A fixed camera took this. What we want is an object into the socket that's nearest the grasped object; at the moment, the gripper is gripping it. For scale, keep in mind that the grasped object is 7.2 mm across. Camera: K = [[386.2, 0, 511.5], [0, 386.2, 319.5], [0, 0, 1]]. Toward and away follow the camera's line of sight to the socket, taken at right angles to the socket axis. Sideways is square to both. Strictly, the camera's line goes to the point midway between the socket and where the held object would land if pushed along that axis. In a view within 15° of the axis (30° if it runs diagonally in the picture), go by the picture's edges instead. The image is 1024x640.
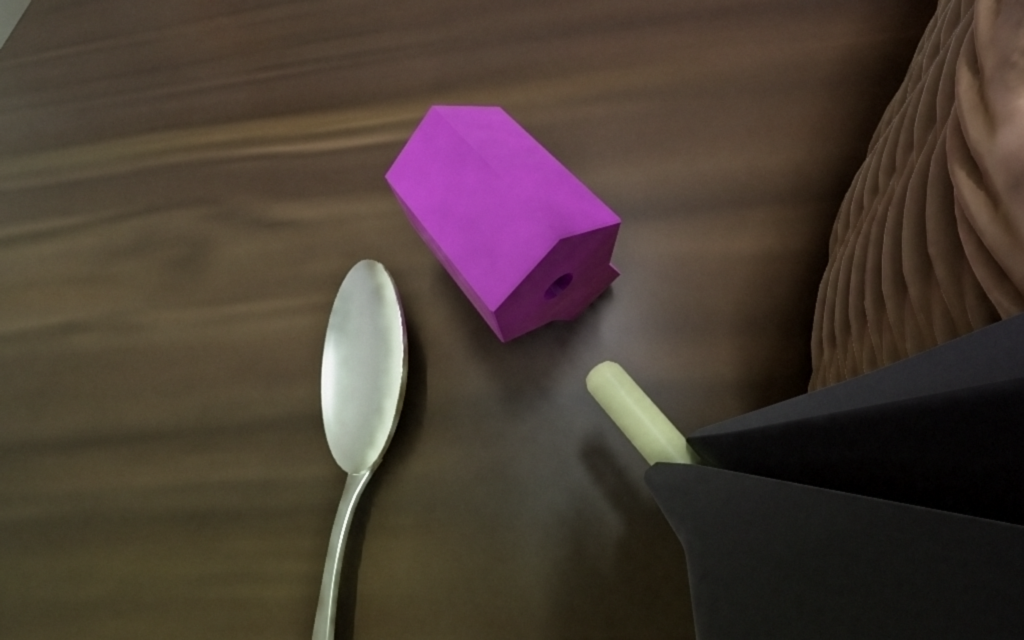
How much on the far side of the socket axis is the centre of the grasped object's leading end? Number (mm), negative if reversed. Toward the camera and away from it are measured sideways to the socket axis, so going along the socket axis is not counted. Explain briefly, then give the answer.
Leading end at (595, 368), socket at (558, 286)
Gap along the axis ≈ 18.2 mm
Pushed straight in, it lands at (536, 299)
Its miss has a component of 5.2 px toward the camera
Scale that way ≈ 1.7 px/mm
Offset = 5.2 / 1.7 = 3.1 mm
Answer: -3.1
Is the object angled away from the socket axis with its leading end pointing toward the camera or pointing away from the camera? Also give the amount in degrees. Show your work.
If it were straight, the object would be seen about 82° from end-on
It's seen about 77° from end-on
Its rear end leans 82 - 77 = 5° toward the camera, so its leading end points away from the camera
Answer: 5° away
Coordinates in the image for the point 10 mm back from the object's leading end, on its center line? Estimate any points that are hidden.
(633, 412)
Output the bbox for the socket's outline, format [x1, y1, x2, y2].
[543, 272, 573, 300]
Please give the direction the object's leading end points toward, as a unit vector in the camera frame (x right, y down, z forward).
[-0.56, -0.70, 0.45]
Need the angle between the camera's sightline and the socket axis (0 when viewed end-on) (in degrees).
70
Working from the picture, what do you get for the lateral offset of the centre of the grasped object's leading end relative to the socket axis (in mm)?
6.0
